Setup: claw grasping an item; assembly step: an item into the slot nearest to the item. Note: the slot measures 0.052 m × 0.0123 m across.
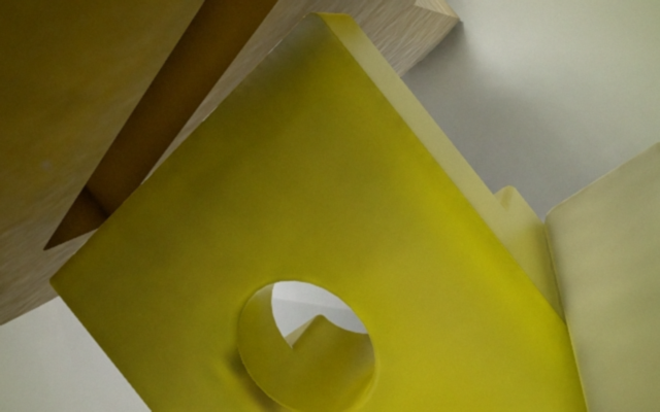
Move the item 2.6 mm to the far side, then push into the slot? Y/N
No. Swing the item's back end 4 deg to the near side, pivoting on its leading end. Turn it 9 deg counterclockwise, as seen from its back end. Then make that move, and guide it straight in.
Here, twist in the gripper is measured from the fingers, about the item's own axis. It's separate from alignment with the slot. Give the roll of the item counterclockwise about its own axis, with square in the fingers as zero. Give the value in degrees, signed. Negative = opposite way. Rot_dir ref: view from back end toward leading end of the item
0
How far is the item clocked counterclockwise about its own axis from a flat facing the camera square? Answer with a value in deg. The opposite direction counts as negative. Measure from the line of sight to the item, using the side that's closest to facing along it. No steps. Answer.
35
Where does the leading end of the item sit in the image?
(181, 159)
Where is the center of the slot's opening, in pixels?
(154, 128)
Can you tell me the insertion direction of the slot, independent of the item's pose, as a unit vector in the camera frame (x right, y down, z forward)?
[-0.62, -0.78, 0.07]
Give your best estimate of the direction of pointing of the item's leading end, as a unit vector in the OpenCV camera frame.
[-0.62, -0.78, 0.00]
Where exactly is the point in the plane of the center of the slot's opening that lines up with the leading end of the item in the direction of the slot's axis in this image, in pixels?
(151, 120)
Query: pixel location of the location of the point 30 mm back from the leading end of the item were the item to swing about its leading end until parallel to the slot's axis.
(341, 366)
